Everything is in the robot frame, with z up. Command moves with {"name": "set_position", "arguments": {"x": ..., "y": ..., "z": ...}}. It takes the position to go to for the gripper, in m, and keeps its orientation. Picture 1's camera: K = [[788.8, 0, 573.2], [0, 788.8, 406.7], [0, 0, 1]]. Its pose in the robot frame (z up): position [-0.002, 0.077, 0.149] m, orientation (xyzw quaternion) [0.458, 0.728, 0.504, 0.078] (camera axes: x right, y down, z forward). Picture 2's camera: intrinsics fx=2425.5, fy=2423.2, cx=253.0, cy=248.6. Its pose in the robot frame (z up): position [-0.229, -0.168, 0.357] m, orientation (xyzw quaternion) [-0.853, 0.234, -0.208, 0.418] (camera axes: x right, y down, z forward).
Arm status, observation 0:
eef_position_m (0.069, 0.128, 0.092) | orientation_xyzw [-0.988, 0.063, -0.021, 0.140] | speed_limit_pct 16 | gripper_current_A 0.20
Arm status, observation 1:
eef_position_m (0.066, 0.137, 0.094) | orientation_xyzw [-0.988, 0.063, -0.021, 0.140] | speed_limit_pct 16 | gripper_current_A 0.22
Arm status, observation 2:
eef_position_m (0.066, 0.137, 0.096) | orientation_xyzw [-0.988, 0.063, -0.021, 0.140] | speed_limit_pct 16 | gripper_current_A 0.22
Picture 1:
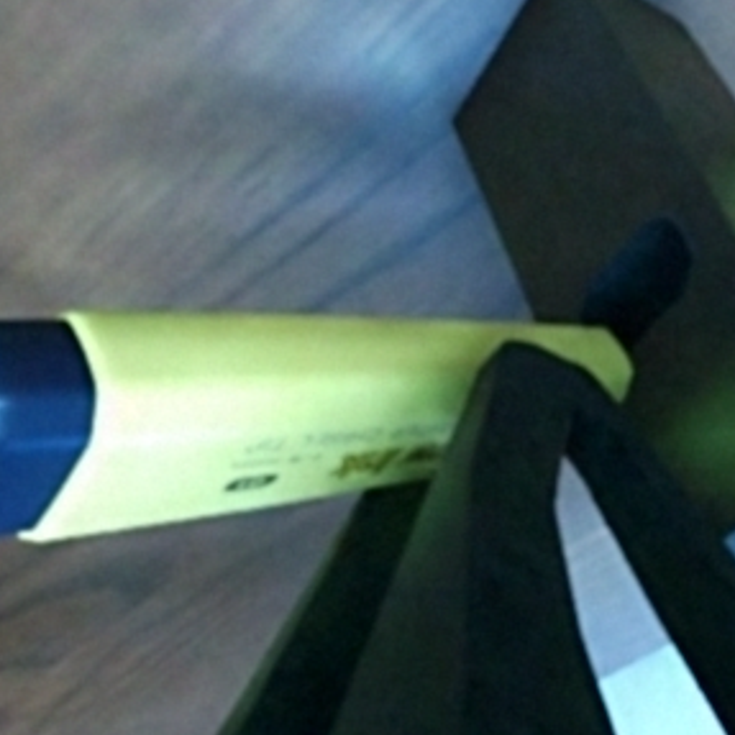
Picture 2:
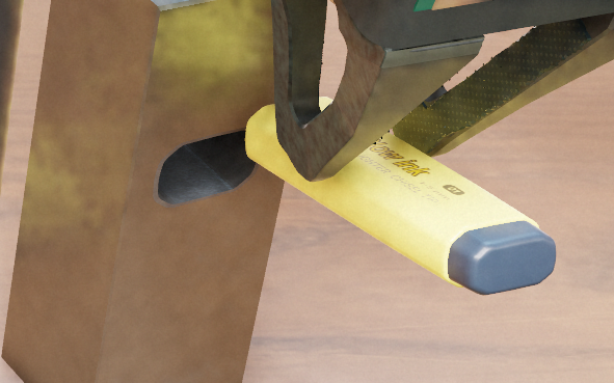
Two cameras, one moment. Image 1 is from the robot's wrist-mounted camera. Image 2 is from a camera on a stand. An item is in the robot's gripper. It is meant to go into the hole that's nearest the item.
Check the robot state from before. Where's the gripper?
(0.066, 0.137, 0.096)

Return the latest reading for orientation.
[-0.988, 0.063, -0.021, 0.140]

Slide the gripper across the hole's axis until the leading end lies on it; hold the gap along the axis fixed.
{"name": "set_position", "arguments": {"x": 0.054, "y": 0.137, "z": 0.082}}

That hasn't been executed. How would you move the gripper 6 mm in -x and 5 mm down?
{"name": "set_position", "arguments": {"x": 0.060, "y": 0.137, "z": 0.091}}

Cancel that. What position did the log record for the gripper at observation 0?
(0.069, 0.128, 0.092)
